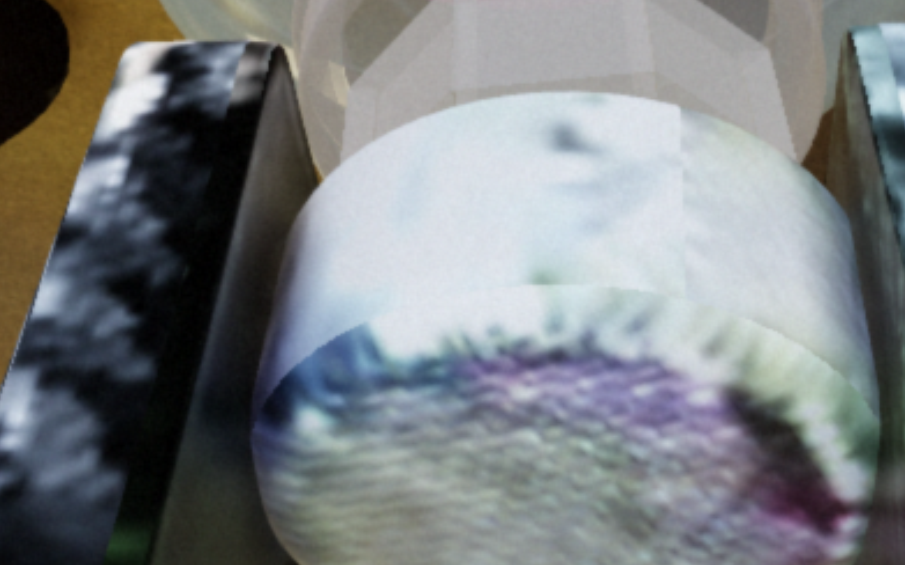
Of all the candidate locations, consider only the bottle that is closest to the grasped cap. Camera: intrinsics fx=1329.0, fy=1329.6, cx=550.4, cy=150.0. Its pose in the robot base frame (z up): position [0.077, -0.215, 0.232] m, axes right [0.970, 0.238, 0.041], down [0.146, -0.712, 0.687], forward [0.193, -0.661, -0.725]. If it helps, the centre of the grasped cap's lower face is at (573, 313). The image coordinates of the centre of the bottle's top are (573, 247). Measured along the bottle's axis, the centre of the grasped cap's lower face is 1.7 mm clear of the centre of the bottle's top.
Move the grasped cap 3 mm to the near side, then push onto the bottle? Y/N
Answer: No. Swing the grasped cap's back end 4° right, pivoting on its leading end. Then make that move, and slide it straight on.
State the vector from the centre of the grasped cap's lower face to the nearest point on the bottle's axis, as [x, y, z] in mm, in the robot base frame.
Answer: [-0.6, 2.6, 0.0]
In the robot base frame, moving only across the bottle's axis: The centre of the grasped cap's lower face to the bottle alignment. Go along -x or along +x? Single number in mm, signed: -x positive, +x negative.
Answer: 1
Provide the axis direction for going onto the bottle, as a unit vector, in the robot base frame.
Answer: [0.00, 0.00, -1.00]
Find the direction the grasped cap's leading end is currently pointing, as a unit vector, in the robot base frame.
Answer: [0.08, 0.00, -1.00]
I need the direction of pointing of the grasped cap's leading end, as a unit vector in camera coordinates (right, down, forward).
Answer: [0.03, -0.67, 0.74]
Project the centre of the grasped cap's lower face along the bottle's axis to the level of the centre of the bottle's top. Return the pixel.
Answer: (571, 285)
